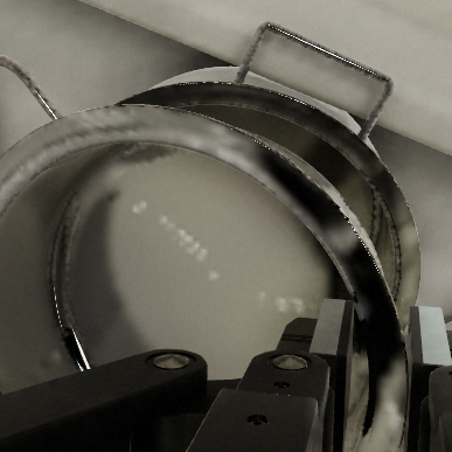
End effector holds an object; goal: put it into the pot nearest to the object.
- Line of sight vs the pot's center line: 34 degrees
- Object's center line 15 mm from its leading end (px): (183, 325)
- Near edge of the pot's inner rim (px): (267, 110)
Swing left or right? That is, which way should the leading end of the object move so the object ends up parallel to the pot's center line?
Left
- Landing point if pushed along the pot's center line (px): (219, 265)
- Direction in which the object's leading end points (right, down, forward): [0.35, -0.24, 0.91]
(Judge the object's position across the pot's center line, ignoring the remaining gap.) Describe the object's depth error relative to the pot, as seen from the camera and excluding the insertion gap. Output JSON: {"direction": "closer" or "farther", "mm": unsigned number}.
{"direction": "closer", "mm": 1}
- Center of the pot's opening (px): (220, 269)
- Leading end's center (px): (209, 300)
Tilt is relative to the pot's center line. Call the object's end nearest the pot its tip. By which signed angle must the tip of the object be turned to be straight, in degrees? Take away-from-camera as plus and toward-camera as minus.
-8°
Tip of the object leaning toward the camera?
No
